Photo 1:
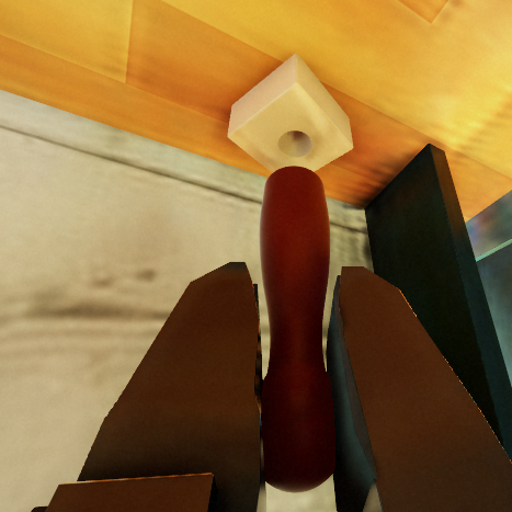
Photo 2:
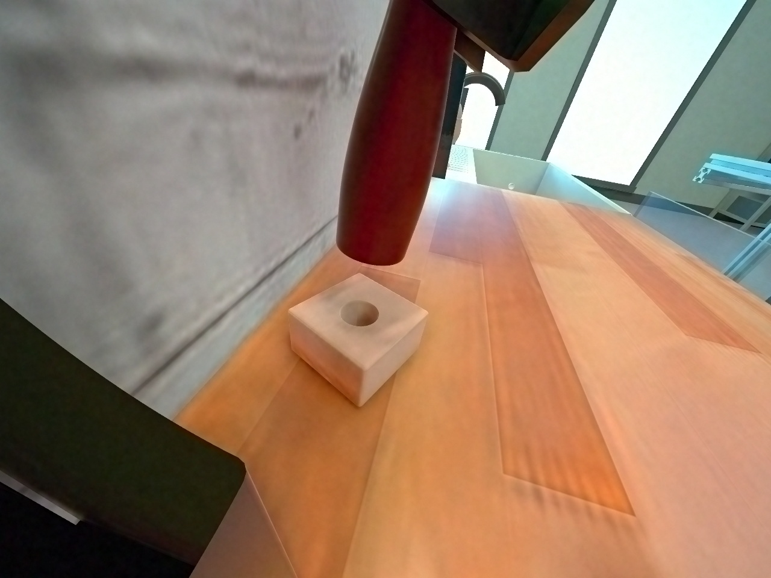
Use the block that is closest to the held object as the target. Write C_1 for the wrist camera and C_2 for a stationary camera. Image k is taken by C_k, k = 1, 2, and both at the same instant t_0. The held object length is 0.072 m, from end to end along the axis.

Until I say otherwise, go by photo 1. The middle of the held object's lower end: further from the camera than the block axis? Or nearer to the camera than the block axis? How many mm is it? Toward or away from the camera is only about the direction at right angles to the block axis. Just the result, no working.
Nearer, 0.5 mm
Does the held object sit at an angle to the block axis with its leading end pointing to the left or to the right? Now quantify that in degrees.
0°
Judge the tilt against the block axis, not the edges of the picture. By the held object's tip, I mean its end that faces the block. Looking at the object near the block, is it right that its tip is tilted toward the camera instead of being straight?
No
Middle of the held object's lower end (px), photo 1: [294, 188]
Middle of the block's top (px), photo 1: [292, 143]
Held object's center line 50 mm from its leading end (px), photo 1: [296, 356]
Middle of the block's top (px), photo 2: [361, 310]
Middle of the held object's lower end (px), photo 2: [370, 248]
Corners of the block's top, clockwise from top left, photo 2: [285, 309], [359, 271], [430, 311], [364, 370]
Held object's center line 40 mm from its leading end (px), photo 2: [418, 34]
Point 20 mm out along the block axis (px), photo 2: [368, 249]
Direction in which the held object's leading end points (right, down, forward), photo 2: [-0.23, 0.80, 0.55]
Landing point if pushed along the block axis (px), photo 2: [363, 311]
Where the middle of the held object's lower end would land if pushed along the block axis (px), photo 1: [293, 142]
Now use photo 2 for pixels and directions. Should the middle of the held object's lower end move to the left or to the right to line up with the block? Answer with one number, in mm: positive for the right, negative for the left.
-0.6
